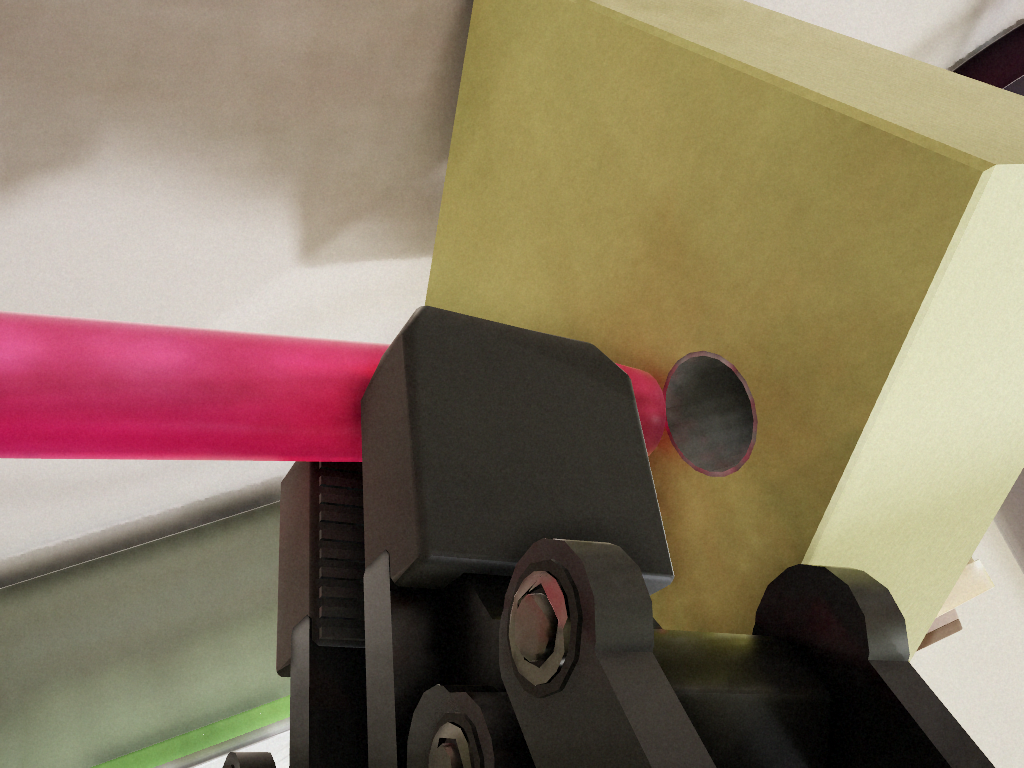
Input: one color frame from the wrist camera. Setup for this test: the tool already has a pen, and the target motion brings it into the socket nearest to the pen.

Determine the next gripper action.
Tilt the pen's rear end 12° down in the image, pivoting on its leading end. Shift the pen 1 mm down in the image and 6 mm closer to the camera. Then slide it straight in.
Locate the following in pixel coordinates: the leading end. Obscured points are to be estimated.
(645, 415)
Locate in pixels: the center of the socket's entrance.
(707, 414)
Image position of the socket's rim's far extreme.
(667, 423)
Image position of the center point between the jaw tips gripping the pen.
(442, 349)
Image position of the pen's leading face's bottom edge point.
(649, 461)
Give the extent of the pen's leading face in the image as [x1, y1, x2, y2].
[616, 370, 677, 460]
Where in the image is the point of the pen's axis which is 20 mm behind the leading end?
(452, 406)
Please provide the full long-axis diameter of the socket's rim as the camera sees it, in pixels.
117
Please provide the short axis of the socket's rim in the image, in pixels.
84
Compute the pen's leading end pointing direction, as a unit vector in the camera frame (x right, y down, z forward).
[0.84, 0.05, 0.54]
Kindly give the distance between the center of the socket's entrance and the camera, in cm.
8.1 cm
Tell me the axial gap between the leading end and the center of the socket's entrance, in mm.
1
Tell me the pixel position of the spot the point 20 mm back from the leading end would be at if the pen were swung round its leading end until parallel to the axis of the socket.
(457, 458)
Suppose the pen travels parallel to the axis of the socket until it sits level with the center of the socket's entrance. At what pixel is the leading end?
(655, 413)
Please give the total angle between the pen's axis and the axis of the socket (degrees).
12
